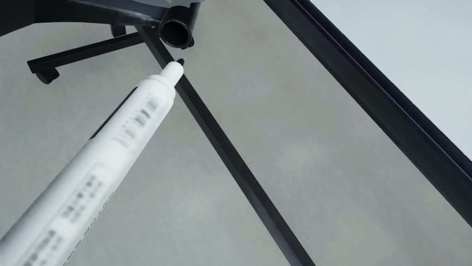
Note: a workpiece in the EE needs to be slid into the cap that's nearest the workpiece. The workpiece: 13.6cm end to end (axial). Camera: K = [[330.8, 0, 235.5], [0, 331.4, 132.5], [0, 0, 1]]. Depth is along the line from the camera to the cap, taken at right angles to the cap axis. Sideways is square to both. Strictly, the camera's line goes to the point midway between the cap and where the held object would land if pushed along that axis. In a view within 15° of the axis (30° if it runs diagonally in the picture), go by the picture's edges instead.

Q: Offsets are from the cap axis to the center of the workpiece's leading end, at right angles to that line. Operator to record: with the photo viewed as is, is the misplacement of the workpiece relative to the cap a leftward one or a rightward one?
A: Rightward
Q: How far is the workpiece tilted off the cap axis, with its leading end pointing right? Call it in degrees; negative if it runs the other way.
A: 12
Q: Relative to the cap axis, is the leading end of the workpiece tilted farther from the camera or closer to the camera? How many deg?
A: farther, 5 degrees
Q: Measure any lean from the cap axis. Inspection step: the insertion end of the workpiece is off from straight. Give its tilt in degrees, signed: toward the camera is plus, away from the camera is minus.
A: -5°
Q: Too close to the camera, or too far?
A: Too far.
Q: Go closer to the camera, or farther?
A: Closer.
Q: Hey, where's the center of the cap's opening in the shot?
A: x=174, y=34
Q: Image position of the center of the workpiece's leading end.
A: x=182, y=59
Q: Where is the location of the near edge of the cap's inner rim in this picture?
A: x=178, y=23
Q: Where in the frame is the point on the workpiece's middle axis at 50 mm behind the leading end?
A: x=124, y=135
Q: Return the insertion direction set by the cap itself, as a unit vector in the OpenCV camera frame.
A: [0.12, -0.78, 0.61]
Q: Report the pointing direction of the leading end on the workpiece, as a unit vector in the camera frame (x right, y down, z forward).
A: [0.27, -0.65, 0.71]
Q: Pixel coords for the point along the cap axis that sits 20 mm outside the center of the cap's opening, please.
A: x=162, y=65
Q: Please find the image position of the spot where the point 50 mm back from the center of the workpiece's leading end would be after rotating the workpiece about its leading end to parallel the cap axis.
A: x=151, y=153
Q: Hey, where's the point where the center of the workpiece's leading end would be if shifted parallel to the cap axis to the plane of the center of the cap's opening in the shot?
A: x=184, y=53
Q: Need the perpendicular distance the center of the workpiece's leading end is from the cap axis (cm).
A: 1.02 cm
